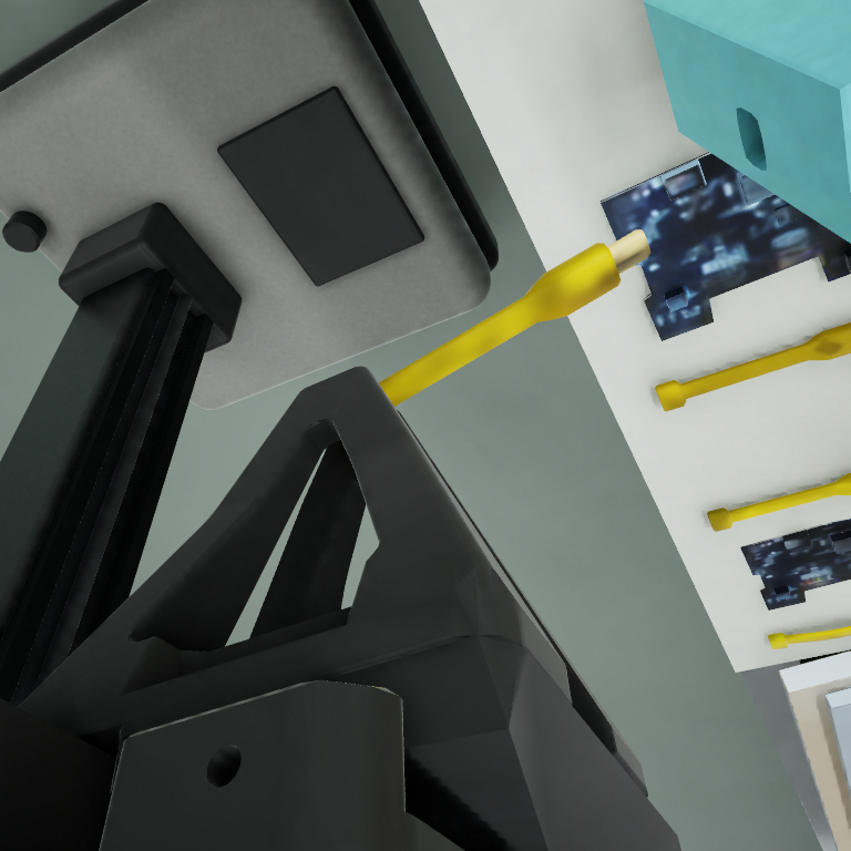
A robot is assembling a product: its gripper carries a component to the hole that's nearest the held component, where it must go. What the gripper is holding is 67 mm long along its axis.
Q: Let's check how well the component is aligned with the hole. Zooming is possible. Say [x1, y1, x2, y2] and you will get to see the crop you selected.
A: [450, 40, 850, 440]
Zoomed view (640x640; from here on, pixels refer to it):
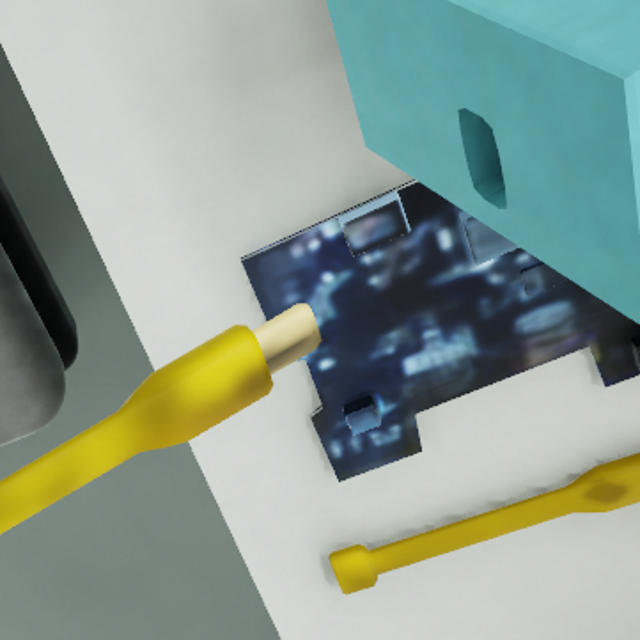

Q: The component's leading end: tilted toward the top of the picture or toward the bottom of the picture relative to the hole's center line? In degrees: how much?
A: 1° down

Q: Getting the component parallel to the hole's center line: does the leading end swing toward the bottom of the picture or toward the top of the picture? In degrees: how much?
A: 1° up

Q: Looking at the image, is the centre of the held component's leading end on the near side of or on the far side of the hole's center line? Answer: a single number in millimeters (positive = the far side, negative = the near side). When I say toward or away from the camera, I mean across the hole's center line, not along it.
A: +4.8

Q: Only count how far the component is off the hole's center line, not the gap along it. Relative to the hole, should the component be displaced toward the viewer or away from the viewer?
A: Toward the viewer

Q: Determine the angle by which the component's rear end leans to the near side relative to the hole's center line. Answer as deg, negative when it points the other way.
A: -1
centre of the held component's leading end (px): (313, 322)
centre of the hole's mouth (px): (482, 159)
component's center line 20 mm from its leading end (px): (158, 414)
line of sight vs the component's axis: 77°
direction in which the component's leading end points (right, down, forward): [0.86, -0.50, -0.11]
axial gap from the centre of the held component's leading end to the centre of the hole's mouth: 22.6 mm
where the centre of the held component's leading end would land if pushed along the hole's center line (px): (491, 212)
